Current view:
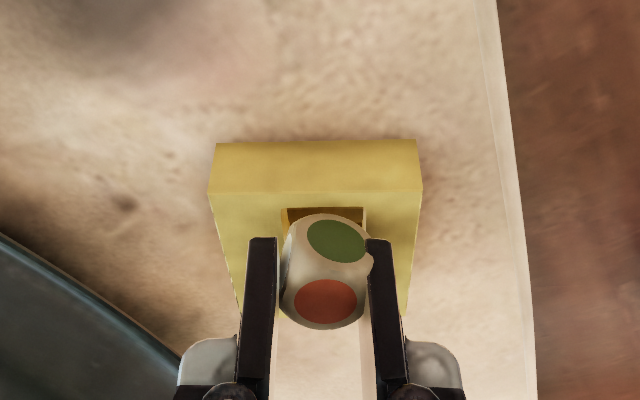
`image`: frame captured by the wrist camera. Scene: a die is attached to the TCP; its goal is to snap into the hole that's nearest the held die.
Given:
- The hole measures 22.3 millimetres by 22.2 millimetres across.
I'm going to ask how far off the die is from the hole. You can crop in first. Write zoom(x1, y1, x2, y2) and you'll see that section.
zoom(230, 160, 410, 340)
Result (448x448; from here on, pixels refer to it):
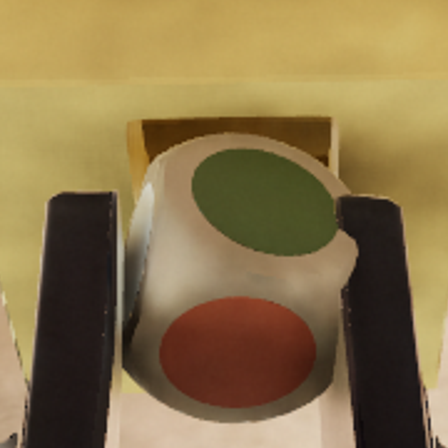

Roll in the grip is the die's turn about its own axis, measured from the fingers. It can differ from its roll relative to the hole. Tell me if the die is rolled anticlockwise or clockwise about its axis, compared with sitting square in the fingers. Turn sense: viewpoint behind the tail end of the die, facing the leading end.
clockwise

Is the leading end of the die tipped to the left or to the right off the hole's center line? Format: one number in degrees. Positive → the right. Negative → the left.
-1

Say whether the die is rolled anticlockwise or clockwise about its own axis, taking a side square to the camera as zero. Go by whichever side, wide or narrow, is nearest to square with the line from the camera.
clockwise

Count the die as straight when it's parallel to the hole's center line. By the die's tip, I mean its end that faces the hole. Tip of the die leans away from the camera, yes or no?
Yes

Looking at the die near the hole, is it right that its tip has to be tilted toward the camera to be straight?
Yes

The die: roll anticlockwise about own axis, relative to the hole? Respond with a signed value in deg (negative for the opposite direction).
-18

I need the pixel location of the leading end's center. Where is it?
(233, 207)

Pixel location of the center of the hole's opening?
(234, 184)

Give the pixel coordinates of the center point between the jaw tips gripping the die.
(224, 246)

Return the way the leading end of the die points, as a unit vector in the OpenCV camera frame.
[-0.01, -0.59, 0.81]

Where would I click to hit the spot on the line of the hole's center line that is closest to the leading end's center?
(234, 207)

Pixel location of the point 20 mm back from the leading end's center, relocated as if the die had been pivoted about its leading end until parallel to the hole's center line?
(231, 371)

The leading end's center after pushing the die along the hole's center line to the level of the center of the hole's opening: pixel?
(233, 184)
